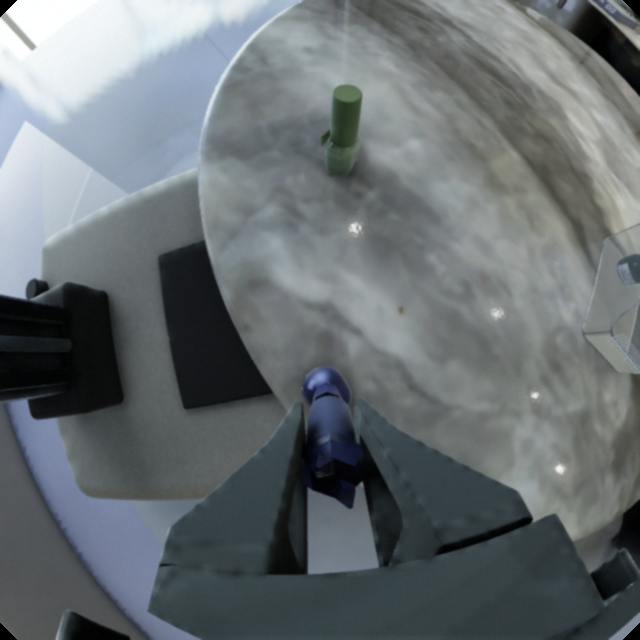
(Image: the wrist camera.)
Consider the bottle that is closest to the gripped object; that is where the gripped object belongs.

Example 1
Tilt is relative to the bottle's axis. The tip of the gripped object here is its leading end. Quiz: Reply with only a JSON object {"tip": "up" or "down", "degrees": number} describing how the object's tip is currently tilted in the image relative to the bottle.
{"tip": "up", "degrees": 8}
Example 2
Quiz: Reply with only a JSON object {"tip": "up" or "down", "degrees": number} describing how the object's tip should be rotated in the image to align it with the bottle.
{"tip": "down", "degrees": 8}
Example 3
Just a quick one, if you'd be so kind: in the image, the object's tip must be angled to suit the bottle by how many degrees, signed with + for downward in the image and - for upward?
+8°
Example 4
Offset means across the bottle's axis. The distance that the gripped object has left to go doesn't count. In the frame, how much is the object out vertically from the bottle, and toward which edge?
3.3 mm, toward the bottom edge
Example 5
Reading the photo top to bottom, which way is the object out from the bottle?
Toward the bottom
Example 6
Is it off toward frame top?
No
